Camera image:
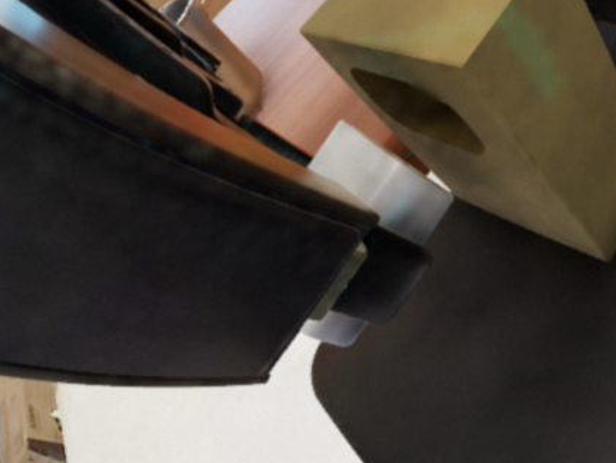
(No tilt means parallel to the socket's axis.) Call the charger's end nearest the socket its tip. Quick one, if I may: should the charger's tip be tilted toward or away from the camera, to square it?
Away
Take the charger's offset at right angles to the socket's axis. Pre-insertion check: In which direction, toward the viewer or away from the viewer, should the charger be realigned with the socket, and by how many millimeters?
Toward the viewer, 5.0 mm
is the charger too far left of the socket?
no
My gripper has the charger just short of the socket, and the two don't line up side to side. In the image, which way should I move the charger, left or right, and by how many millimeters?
Left, 3.2 mm
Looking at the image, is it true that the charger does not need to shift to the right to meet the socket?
Yes
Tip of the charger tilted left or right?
Left
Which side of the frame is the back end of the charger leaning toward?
Right
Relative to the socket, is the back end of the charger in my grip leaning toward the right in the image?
Yes
